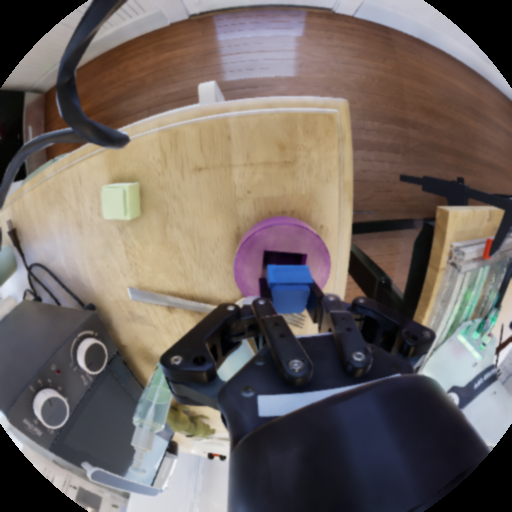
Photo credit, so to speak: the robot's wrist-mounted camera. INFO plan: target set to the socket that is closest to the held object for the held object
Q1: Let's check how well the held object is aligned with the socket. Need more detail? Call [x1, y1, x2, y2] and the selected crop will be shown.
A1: [230, 220, 330, 320]
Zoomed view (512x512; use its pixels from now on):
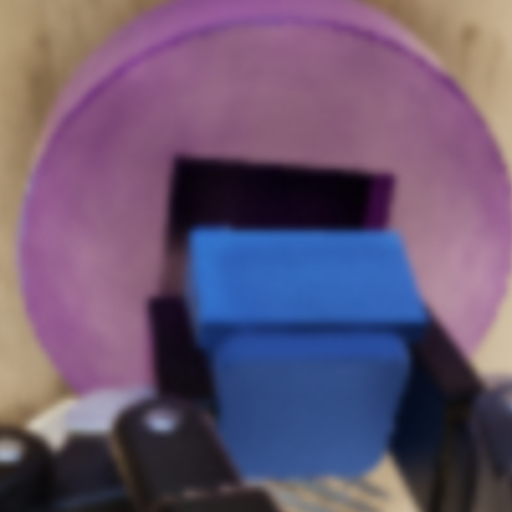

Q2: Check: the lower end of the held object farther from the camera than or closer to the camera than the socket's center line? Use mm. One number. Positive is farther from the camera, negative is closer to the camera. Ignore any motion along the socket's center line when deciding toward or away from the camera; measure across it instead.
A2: 2.3

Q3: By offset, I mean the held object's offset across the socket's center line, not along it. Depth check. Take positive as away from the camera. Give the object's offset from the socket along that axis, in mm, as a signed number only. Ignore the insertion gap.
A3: +2.3

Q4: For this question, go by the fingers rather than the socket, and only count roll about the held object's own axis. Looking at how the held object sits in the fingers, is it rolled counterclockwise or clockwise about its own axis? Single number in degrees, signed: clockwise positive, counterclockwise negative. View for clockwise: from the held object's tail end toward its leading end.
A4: 2

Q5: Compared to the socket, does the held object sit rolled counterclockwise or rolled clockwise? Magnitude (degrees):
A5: 2 degrees counterclockwise

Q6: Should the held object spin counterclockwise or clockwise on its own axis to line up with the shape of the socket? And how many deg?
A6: 2 degrees clockwise

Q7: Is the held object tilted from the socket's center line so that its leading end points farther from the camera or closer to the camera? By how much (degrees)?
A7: 14 degrees closer
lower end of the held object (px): (282,307)
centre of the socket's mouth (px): (272,265)
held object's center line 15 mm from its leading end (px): (296,378)
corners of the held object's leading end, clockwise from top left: (190,228), (400,229), (361,374), (174,377)
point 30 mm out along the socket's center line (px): (293,367)
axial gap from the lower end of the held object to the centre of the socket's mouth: 9.9 mm
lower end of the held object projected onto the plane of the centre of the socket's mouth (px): (276,276)
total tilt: 14 degrees
